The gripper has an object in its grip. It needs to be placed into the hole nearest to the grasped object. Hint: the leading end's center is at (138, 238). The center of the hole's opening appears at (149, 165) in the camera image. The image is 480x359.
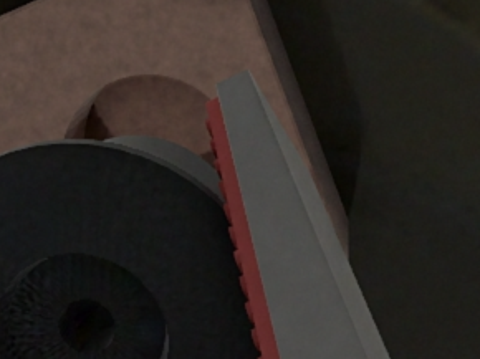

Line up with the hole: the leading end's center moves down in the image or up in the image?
Down
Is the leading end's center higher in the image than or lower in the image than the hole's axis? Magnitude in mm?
4.1 mm higher
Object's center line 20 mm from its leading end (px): (116, 276)
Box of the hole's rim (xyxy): [61, 74, 240, 252]
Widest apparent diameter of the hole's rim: 182 px
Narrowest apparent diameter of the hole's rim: 174 px
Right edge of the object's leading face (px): (244, 245)
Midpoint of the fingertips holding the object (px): (70, 217)
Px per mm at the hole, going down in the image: 4.1
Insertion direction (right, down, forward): [0.22, -0.33, 0.92]
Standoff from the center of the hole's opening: 67.6 mm
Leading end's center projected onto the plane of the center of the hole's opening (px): (191, 150)
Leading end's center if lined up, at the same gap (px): (83, 257)
